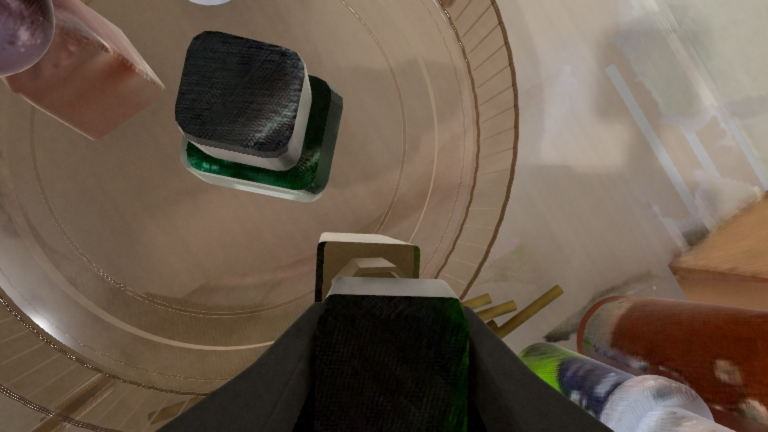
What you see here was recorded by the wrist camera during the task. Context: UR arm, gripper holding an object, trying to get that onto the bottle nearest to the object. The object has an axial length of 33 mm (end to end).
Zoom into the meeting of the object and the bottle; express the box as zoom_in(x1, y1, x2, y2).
zoom_in(200, 142, 490, 432)
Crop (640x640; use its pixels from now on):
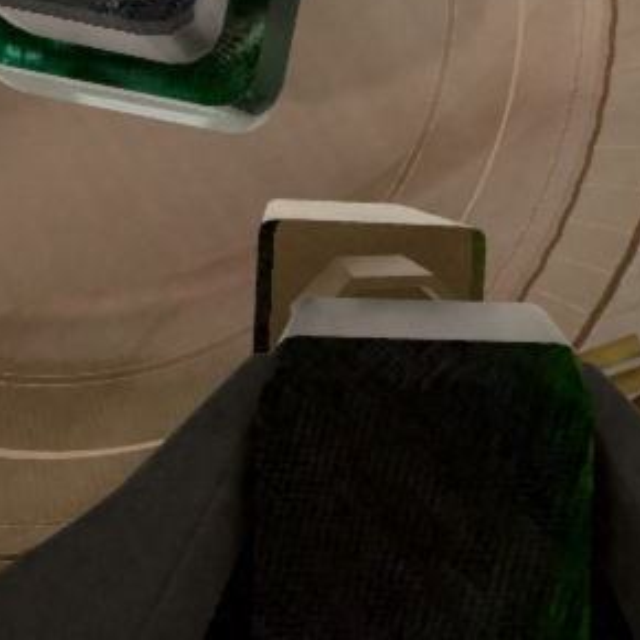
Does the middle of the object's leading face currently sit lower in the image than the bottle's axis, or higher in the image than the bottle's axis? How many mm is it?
lower, 6.9 mm
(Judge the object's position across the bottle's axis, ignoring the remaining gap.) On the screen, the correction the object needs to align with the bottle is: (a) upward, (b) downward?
(a) upward
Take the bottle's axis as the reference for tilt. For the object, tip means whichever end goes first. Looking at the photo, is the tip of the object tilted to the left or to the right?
To the right.
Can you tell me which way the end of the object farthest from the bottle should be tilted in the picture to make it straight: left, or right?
Right
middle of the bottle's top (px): (396, 374)
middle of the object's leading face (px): (417, 443)
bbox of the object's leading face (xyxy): [286, 296, 548, 590]
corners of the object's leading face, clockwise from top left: (295, 296), (548, 303), (540, 590), (286, 582)
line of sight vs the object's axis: 13 degrees
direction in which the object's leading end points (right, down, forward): [0.00, 0.01, 1.00]
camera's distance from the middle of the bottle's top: 13.0 cm
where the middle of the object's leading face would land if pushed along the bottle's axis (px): (413, 435)
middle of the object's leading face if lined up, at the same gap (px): (400, 380)
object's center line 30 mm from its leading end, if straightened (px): (467, 529)
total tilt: 7 degrees
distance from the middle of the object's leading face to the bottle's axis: 7.1 mm
